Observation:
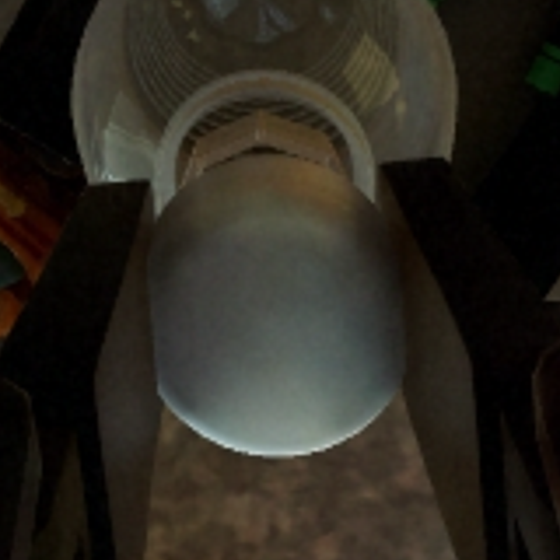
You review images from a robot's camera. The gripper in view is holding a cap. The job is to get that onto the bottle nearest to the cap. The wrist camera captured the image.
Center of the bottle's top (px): x=265, y=223
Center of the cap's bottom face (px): x=270, y=278
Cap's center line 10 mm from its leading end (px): x=274, y=328
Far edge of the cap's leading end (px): x=275, y=398
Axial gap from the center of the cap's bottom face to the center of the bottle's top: 6.9 mm
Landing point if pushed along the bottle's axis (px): x=269, y=248
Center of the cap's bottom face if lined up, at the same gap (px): x=266, y=251
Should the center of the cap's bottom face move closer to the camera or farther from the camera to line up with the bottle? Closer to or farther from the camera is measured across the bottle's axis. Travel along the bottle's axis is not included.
Closer
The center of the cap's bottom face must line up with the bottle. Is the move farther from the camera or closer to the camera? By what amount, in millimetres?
Closer, 3.0 mm
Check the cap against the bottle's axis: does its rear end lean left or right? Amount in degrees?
Right, 1.0°
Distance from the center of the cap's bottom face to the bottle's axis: 3.0 mm
